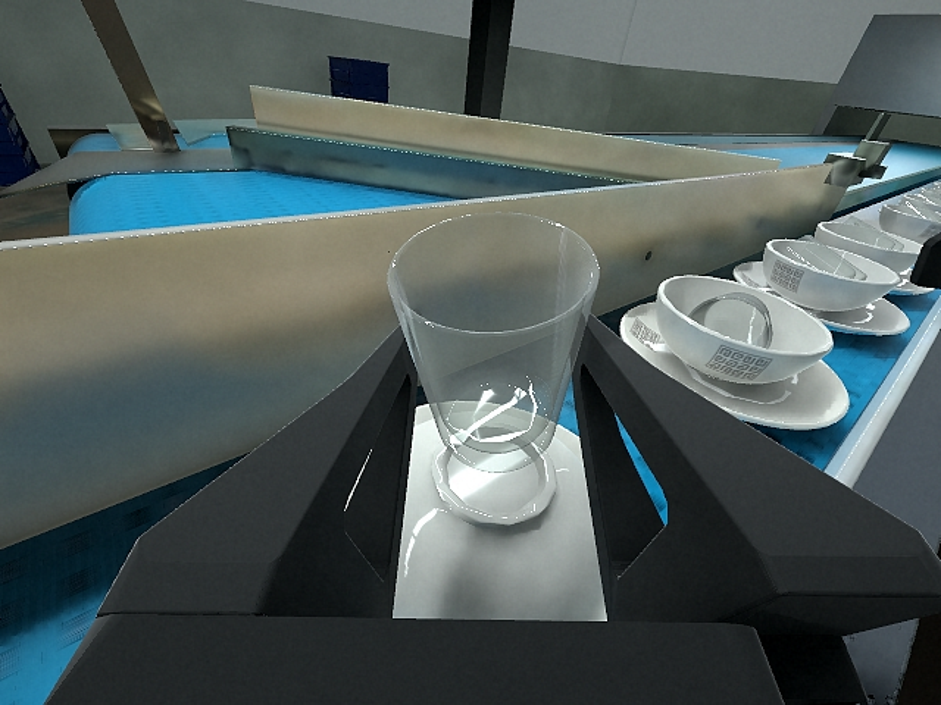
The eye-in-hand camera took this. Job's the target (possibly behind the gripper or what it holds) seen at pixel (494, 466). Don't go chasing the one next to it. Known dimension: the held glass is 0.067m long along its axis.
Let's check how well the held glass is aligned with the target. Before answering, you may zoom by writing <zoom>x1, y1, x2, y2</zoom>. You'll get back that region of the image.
<zoom>220, 190, 640, 610</zoom>
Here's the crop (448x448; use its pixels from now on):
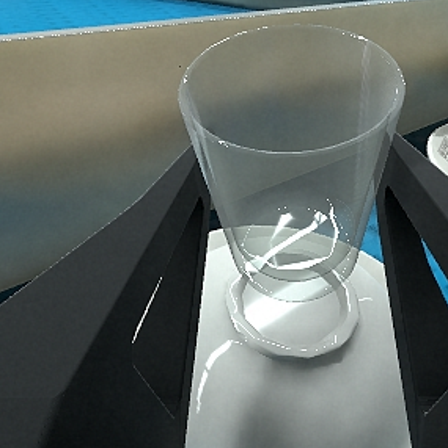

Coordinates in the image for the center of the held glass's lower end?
(294, 248)

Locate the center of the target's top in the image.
(292, 295)

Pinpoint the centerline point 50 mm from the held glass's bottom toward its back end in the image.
(291, 135)

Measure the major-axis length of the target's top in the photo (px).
136 px

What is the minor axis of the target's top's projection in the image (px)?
109 px

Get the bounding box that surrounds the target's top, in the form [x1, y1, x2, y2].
[226, 246, 359, 357]

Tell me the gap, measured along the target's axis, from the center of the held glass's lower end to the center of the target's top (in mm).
15.9 mm

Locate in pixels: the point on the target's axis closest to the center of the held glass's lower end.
(299, 263)

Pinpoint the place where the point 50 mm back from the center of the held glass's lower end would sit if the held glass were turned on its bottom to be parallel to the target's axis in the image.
(321, 113)

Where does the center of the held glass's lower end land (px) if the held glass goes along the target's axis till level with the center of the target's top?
(288, 280)

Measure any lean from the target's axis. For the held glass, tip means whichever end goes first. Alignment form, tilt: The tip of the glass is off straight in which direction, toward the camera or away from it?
The tip is off straight by 13° away from the camera.

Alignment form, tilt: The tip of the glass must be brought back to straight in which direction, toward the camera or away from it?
The tip must be brought back 13° toward the camera.

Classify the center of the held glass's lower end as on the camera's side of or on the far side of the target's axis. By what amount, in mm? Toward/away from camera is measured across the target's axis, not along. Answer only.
far side, 6.0 mm

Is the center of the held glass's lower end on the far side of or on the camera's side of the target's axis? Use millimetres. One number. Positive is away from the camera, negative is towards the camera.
6.0

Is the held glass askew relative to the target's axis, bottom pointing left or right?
right

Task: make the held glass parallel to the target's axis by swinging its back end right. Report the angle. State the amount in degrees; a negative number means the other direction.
7
